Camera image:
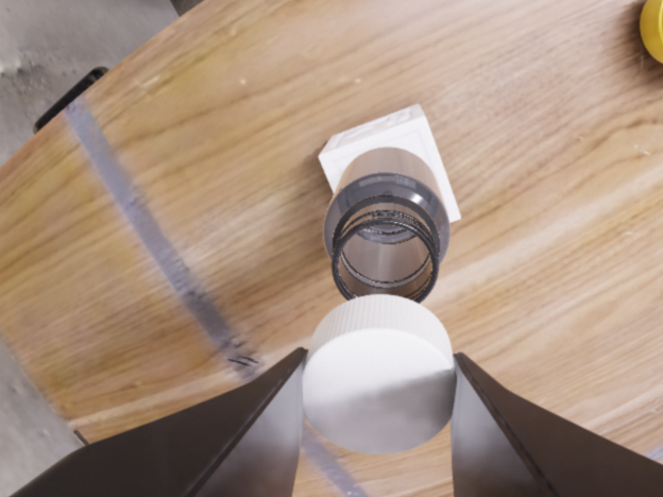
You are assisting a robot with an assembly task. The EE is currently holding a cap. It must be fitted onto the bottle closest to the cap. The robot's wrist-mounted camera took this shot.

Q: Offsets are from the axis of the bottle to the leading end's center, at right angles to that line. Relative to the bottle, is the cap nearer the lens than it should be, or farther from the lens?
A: Farther
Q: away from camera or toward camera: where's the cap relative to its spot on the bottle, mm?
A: away from camera, 11.7 mm
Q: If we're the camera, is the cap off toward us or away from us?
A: away from us
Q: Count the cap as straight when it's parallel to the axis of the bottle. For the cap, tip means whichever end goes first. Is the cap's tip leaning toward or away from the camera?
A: It's leaning away from the camera.
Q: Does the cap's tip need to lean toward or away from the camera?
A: It needs to lean toward the camera.
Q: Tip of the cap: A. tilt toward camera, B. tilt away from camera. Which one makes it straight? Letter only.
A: A
